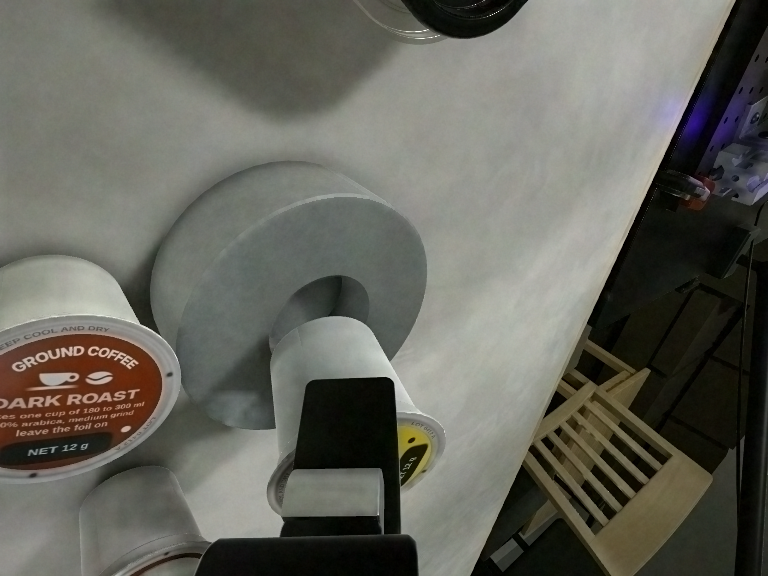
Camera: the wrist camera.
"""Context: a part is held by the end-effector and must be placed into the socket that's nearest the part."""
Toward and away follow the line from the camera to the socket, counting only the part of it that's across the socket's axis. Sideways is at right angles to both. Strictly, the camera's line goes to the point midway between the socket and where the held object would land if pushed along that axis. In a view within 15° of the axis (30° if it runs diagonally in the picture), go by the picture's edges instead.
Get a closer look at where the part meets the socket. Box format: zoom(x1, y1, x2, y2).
zoom(190, 230, 430, 470)
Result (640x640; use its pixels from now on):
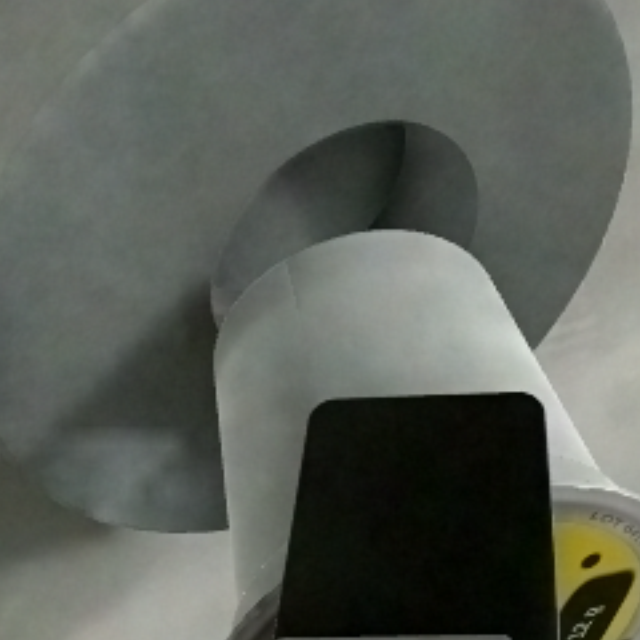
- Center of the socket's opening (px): [353, 252]
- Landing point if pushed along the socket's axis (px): [322, 289]
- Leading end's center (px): [358, 333]
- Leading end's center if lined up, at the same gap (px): [390, 294]
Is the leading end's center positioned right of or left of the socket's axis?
Left
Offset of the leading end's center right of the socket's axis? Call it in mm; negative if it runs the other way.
-6.4
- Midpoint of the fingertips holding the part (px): [454, 552]
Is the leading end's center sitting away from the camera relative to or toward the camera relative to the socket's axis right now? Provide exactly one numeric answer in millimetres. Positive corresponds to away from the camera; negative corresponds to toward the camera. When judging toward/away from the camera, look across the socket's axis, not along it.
1.6
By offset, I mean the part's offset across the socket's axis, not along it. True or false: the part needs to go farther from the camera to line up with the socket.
False
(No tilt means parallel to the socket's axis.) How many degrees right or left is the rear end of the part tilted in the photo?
16° left.
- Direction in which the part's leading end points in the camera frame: [-0.33, -0.61, 0.72]
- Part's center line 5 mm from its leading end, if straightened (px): [377, 356]
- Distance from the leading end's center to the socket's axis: 6.6 mm
